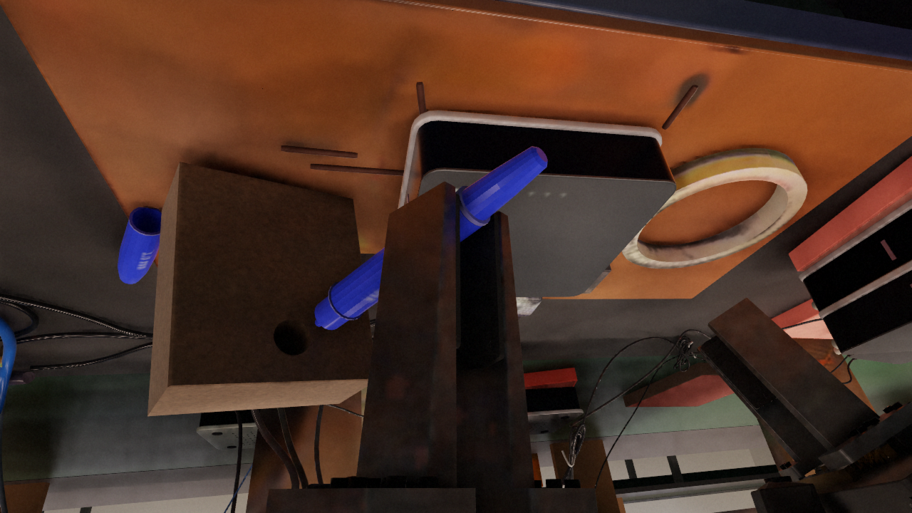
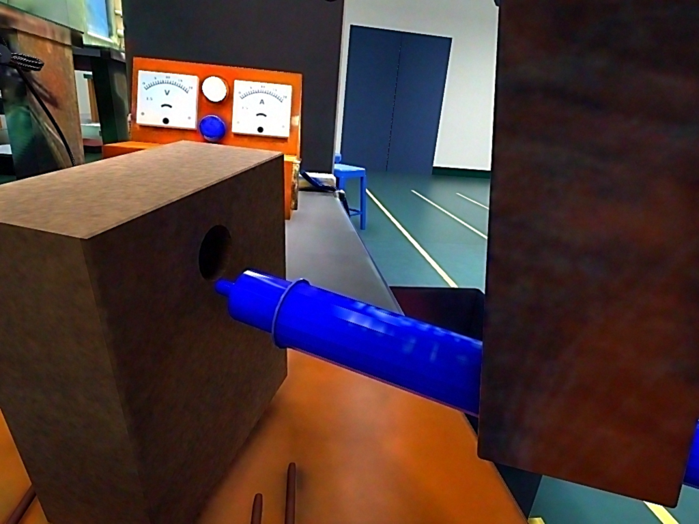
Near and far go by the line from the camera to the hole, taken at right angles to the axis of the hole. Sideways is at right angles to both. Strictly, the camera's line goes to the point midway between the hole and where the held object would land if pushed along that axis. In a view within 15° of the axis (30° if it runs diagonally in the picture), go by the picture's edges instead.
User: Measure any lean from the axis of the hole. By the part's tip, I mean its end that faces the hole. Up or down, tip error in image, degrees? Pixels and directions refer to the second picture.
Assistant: Up 6°

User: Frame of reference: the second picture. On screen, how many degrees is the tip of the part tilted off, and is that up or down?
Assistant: 6°, up

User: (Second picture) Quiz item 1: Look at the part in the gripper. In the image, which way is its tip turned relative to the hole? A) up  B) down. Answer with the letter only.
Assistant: A

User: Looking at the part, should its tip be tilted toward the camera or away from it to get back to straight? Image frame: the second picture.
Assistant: toward

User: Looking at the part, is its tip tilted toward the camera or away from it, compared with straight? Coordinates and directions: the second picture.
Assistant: away

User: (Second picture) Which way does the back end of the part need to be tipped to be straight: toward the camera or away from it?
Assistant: The back end needs to be tipped away from the camera.

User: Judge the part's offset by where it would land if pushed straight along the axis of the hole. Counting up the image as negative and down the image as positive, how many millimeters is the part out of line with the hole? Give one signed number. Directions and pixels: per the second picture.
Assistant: +7 mm

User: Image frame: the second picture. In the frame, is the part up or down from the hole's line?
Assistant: It's down from the line in the frame.

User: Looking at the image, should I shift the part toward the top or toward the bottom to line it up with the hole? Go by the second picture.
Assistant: Shift it toward the top of the image.

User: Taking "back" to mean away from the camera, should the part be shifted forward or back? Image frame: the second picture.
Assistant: back
